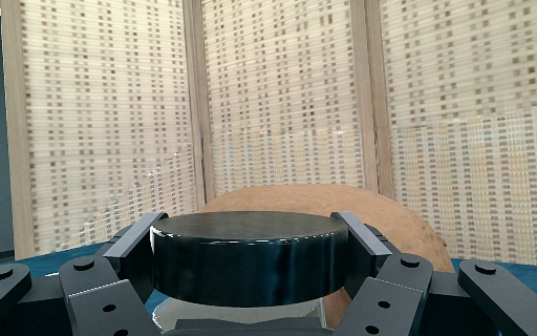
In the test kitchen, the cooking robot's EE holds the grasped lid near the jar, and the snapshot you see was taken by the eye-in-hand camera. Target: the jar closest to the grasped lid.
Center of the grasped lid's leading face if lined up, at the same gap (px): x=236, y=272
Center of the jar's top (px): x=238, y=299
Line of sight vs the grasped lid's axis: 74°
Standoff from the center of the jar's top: 9.3 mm
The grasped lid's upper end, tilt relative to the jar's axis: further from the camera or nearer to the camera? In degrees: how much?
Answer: Nearer, 1°
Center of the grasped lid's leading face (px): x=249, y=273
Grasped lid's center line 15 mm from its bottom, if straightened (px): x=245, y=228
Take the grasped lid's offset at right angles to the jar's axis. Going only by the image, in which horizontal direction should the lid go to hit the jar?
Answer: Leftward
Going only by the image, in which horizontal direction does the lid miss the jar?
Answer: Rightward
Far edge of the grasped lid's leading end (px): x=246, y=251
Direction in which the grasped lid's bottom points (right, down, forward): [0.00, 1.00, 0.01]
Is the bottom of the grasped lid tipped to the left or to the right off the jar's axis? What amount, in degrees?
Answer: Left, 5°
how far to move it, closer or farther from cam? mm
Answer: farther, 3.0 mm
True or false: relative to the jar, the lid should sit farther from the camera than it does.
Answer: True
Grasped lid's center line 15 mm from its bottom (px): x=250, y=228
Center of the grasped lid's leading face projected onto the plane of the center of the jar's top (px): x=252, y=300
